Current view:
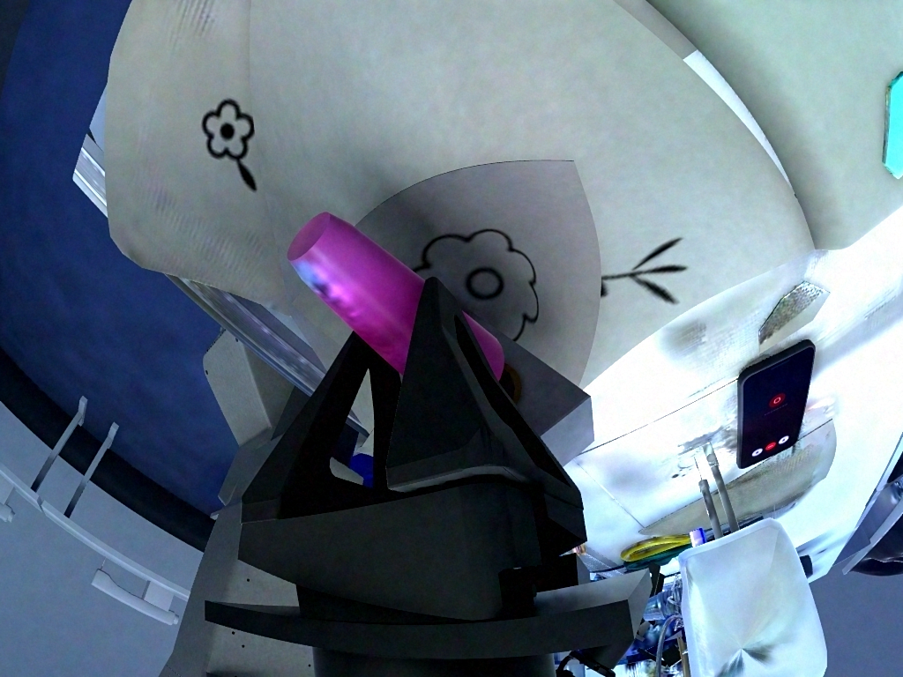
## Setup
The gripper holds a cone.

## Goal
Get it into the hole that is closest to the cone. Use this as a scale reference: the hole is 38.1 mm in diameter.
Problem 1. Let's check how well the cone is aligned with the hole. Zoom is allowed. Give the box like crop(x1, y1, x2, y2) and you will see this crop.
crop(210, 70, 640, 500)
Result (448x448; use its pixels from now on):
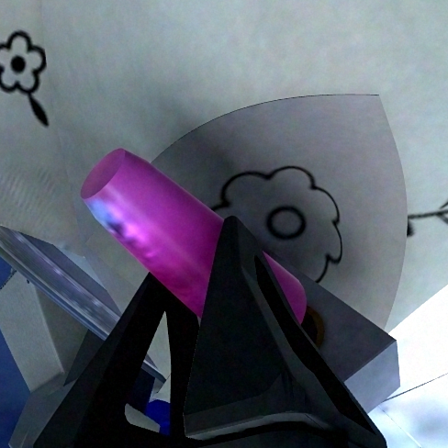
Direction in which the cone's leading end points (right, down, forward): [0.52, 0.48, 0.70]

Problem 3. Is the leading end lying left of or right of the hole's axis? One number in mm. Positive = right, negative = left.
0.6
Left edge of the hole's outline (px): (231, 354)
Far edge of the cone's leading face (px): (248, 281)
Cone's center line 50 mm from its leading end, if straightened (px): (218, 203)
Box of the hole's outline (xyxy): [230, 305, 317, 373]
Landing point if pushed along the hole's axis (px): (276, 342)
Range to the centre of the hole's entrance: 17.6 cm

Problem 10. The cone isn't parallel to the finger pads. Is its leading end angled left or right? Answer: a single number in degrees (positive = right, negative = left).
2
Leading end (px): (263, 312)
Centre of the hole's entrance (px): (273, 337)
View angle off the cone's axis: 41°
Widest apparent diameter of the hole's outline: 90 px
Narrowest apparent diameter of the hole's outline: 63 px
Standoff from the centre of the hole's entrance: 18.0 mm

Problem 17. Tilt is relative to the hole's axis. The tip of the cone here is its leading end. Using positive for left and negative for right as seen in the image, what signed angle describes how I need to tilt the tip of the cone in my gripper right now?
17°

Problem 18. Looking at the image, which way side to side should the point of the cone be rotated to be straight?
Left

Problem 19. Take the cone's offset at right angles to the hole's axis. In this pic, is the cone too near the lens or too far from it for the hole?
Too near

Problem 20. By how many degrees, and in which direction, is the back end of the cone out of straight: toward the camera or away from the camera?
11°, toward the camera

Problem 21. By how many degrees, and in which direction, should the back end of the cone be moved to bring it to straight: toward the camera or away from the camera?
11°, away from the camera
